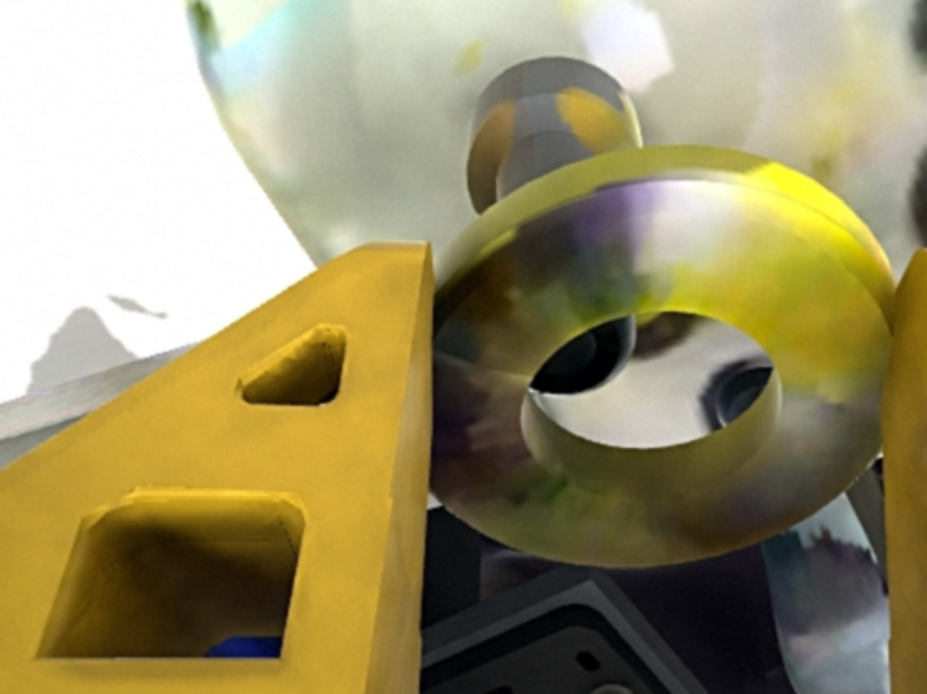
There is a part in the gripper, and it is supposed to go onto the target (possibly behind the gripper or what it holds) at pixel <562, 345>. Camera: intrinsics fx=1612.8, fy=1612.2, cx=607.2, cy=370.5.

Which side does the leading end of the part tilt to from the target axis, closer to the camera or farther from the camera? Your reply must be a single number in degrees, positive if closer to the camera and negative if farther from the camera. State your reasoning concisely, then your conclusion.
Leading end at [644, 355]
10 mm back along its center line: [650, 456]
If it were straight, that would be at [652, 446]
The difference has a component of 10.0 px farther from the camera
At about 11.55 px/mm, that's 10.0 / 11.55 = 0.9 mm
Its back end leans asin(0.9 / 10) = 5° that way, so its leading end points closer to the camera
So: +5

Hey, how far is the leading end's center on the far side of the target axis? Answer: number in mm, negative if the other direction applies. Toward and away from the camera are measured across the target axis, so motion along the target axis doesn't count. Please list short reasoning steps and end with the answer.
Leading end at [644, 355], target at [562, 345]
Gap along the axis ≈ 4.1 mm
Pushed straight on, it lands at [640, 321]
Its miss has a component of 19.7 px closer to the camera
Scale that way ≈ 11.05 px/mm
Offset = 19.7 / 11.05 = 1.8 mm
So: -1.8

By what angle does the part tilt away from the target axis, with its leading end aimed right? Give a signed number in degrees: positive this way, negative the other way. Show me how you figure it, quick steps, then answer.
Leading end at [644, 355]
10 mm back along its center line: [650, 456]
If it were straight, that would be at [652, 446]
The difference has a component of 2.4 px left
At about 15.17 px/mm, that's 2.4 / 15.17 = 0.2 mm
Its back end leans asin(0.2 / 10) = 1° that way, so its leading end points right
So: +1

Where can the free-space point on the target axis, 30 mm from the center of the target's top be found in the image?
[571, 650]

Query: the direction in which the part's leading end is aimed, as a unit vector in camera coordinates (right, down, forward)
[-0.03, -0.68, 0.74]

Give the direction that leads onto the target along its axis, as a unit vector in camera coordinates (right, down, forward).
[-0.04, -0.61, 0.79]

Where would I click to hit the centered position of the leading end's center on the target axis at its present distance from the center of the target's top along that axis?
[563, 380]
